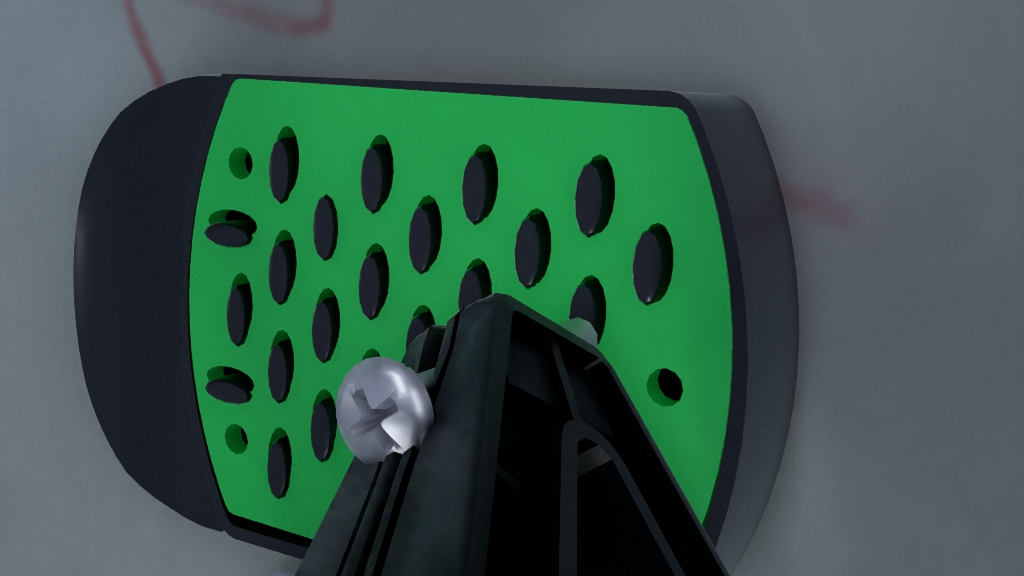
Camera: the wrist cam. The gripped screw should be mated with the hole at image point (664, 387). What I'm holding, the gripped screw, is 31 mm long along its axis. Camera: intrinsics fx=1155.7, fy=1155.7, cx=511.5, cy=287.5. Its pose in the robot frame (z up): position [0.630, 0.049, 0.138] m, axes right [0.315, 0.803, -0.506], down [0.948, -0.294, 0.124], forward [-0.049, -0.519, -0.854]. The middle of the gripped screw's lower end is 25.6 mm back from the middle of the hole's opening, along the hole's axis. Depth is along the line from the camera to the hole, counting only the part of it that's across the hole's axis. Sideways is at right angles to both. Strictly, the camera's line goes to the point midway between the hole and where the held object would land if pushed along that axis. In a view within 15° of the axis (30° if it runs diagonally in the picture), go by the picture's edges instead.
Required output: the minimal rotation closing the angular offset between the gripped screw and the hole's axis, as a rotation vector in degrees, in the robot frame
[1, -1, 0]
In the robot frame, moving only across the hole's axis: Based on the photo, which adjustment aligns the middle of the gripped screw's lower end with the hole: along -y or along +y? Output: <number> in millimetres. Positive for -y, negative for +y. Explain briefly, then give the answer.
Move down in the image ≈ 7.7 mm, along [1.00, 0.10, 0.00]
Move farther from the camera ≈ 6.6 mm, along [0.10, -1.00, 0.00]
y: 7.7 × 0.1 + 6.6 × -1.0 = -5.8 mm
Answer: 5.8
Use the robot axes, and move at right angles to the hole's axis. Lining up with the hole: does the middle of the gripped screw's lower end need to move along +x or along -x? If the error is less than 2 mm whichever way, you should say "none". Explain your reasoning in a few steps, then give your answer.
Move down in the image ≈ 7.7 mm, along [1.00, 0.10, 0.00]
Move farther from the camera ≈ 6.6 mm, along [0.10, -1.00, 0.00]
x: 7.7 × 1.0 + 6.6 × 0.1 = 8.4 mm
Answer: +x
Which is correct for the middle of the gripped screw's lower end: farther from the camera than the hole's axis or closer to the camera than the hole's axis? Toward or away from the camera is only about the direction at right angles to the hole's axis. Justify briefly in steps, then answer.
Leading end at (578, 338), hole at (664, 387)
Gap along the axis ≈ 25.6 mm
Pushed straight in, it lands at (686, 300)
Its miss has a component of 54.8 px closer to the camera
Scale that way ≈ 8.36 px/mm
Offset = 54.8 / 8.36 = 6.6 mm
Answer: closer
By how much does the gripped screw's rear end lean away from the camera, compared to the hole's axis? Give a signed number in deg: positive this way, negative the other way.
-1
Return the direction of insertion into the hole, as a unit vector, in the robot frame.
[0.00, 0.00, -1.00]
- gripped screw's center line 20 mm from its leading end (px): (459, 385)
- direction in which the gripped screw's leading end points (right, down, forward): [0.49, -0.14, 0.86]
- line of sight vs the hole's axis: 26°
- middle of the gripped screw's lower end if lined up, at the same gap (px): (555, 442)
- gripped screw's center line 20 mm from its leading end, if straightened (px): (455, 382)
